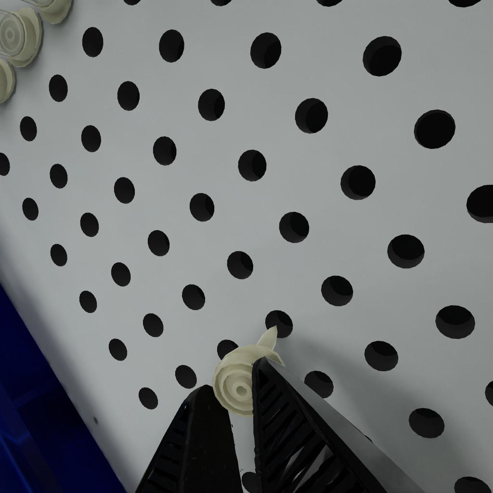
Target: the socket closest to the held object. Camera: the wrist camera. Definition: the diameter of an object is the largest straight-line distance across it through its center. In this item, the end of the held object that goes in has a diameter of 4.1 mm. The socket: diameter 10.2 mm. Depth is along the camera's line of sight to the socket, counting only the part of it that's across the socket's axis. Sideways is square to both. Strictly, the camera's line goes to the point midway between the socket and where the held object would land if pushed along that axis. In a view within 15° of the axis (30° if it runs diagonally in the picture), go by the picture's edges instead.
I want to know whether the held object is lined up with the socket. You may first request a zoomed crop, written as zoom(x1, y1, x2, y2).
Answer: zoom(210, 300, 310, 400)
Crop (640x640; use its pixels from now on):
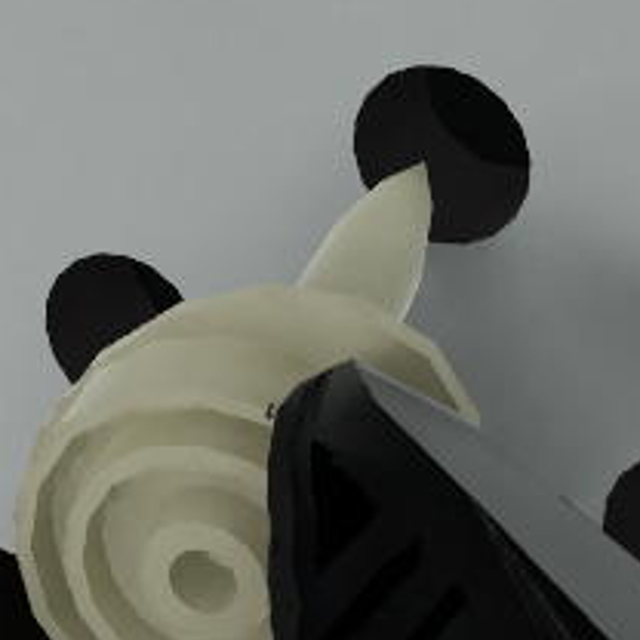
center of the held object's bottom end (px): [424, 161]
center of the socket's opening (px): [440, 155]
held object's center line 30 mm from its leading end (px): [263, 466]
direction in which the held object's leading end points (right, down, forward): [0.30, -0.27, 0.92]
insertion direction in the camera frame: [0.42, -0.20, 0.88]
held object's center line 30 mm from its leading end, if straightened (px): [178, 414]
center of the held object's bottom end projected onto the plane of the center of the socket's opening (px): [434, 152]
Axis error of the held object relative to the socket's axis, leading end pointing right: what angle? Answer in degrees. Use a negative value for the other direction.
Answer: -8
